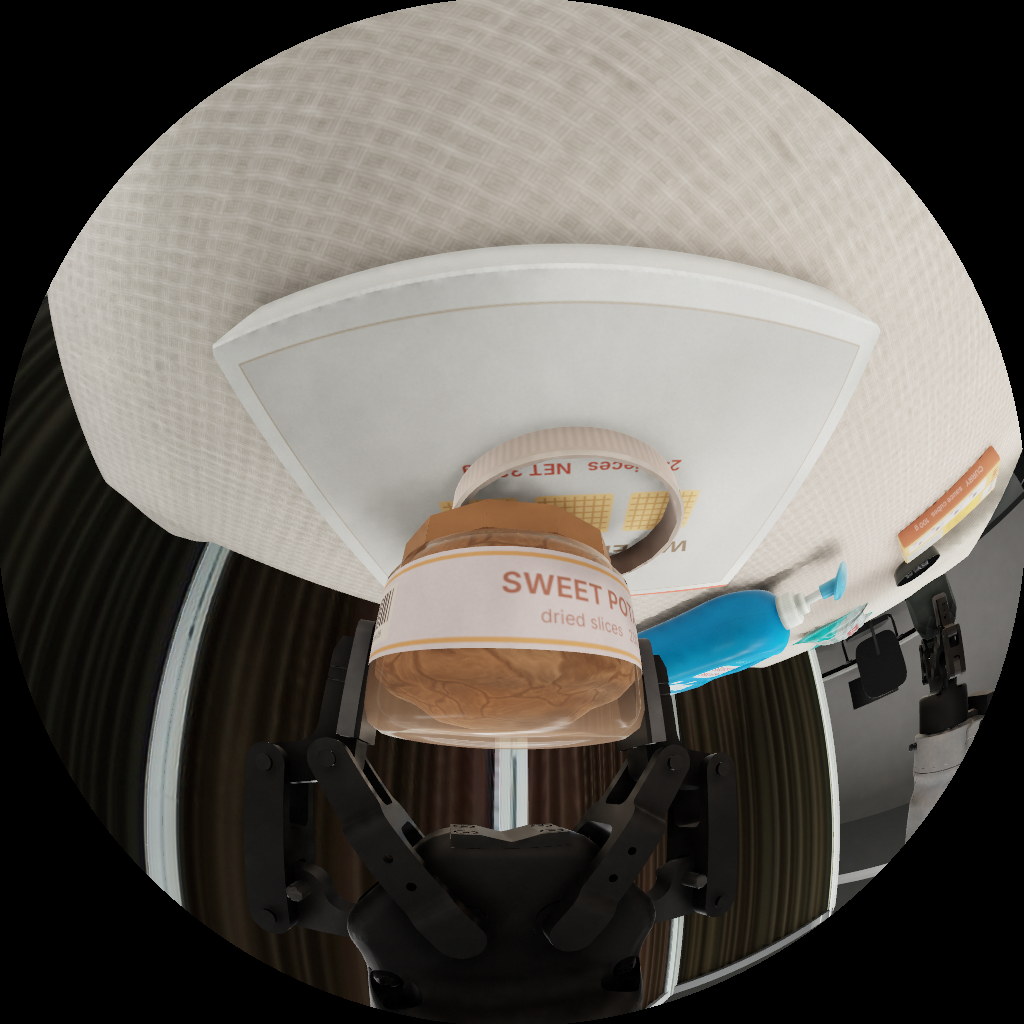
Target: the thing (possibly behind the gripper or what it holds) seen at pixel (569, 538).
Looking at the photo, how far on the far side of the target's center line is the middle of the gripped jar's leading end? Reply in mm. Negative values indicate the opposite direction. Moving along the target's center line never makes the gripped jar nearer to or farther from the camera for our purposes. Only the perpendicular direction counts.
10.9
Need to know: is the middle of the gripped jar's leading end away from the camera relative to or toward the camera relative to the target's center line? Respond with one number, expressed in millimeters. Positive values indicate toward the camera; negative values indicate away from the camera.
-10.9
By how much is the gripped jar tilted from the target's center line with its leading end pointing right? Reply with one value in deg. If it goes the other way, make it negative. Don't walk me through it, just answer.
-0.1
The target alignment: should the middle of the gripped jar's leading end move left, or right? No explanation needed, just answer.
right
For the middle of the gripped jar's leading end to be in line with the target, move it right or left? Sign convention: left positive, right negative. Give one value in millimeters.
-22.6
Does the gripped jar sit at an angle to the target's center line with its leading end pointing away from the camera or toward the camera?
away
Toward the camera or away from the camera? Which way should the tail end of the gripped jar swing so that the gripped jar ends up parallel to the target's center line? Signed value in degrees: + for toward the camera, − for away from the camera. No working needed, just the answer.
-2.5
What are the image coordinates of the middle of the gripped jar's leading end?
(507, 568)
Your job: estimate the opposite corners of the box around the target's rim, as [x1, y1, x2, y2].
[459, 458, 676, 586]
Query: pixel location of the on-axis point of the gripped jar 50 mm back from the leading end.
(504, 704)
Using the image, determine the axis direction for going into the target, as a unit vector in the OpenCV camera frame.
[0.01, -0.79, 0.61]
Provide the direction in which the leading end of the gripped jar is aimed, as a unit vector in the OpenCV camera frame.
[0.01, -0.76, 0.65]
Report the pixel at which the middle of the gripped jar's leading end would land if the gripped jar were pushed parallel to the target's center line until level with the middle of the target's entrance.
(507, 556)
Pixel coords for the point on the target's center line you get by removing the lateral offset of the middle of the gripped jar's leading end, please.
(570, 550)
